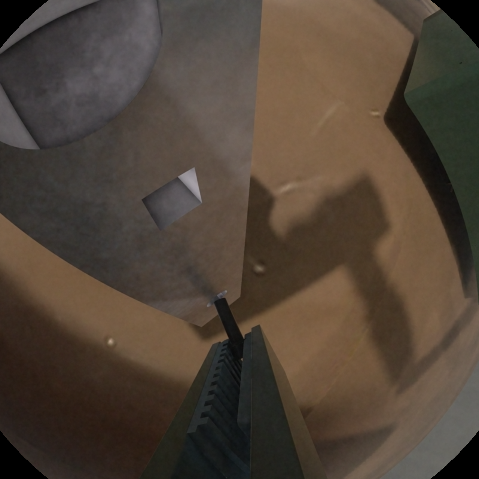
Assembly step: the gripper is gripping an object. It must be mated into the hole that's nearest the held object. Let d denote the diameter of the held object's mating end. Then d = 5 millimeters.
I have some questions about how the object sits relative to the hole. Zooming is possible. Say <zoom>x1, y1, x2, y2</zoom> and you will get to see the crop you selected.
<zoom>170, 260, 290, 380</zoom>
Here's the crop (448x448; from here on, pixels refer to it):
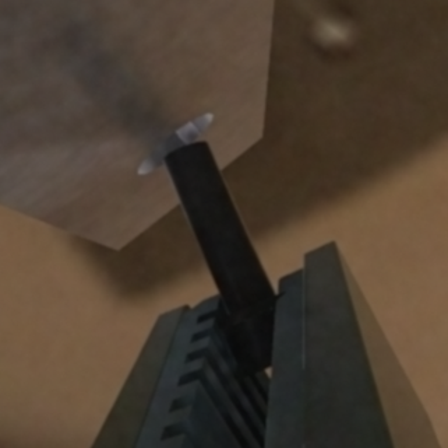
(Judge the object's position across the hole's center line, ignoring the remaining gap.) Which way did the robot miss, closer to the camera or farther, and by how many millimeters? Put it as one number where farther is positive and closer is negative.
-2.0 mm
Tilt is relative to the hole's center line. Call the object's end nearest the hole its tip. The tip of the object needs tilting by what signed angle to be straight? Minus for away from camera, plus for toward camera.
+4°
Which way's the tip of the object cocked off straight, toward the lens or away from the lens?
Away
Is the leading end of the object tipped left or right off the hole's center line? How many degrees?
16 degrees right
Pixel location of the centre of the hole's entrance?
(175, 144)
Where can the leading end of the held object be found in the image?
(185, 151)
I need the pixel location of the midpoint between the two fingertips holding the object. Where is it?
(296, 376)
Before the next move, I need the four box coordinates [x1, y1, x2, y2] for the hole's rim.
[138, 114, 213, 174]
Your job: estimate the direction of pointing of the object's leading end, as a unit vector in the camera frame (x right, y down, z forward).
[-0.40, -0.79, 0.46]
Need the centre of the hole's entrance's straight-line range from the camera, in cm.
8.3 cm
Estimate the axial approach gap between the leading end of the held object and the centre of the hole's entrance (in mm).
1.6
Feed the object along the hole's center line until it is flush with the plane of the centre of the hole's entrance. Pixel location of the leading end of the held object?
(175, 139)
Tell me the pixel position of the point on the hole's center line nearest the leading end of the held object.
(185, 156)
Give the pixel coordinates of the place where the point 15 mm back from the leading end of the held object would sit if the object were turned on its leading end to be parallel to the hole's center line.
(282, 265)
